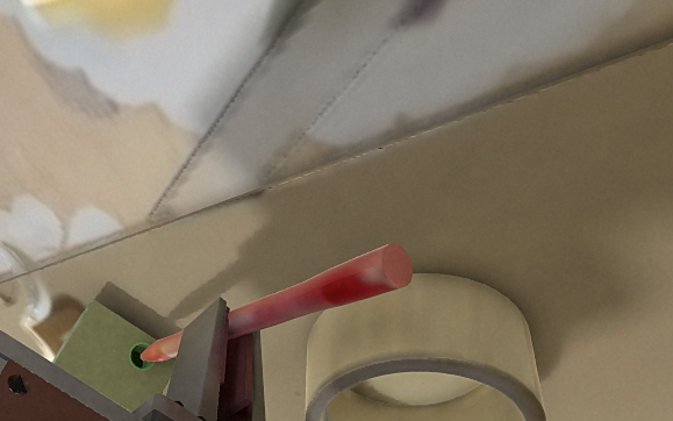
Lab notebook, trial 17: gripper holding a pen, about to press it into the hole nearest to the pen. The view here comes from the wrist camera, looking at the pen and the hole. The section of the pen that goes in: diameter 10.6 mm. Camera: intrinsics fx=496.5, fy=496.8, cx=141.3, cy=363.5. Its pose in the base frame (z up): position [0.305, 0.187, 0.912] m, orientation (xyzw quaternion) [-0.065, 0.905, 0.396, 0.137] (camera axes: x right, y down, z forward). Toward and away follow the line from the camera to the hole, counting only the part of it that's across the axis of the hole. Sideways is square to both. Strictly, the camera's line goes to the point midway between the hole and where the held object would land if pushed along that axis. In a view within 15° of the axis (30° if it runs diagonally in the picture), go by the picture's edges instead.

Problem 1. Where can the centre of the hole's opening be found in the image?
[142, 356]
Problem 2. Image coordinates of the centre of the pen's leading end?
[143, 356]
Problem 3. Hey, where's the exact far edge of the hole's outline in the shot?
[153, 351]
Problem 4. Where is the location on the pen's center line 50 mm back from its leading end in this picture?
[194, 338]
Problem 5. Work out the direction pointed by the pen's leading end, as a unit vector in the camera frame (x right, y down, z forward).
[-0.44, 0.15, 0.89]
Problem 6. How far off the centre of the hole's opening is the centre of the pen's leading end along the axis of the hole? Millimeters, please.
4 mm
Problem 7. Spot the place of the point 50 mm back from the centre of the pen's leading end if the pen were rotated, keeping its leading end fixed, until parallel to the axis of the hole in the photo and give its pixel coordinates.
[179, 339]
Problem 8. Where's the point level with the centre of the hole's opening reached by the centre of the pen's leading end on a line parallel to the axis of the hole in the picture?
[141, 357]
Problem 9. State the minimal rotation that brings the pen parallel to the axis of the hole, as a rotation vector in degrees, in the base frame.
[-3, 5, 6]
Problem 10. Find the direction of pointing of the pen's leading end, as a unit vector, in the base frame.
[0.56, 0.76, -0.34]
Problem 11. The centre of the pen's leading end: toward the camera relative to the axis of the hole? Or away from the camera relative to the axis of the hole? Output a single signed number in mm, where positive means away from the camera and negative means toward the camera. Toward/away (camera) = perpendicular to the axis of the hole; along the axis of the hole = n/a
-1
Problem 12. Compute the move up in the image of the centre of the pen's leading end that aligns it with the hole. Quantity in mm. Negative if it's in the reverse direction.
+1
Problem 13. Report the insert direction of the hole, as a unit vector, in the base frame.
[0.44, 0.79, -0.43]
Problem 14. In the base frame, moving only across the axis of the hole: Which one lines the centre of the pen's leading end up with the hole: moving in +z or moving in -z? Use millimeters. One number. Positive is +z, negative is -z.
-1
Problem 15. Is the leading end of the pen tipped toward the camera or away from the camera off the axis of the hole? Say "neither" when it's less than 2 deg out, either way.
toward
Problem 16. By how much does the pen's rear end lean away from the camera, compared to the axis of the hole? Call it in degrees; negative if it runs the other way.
+8
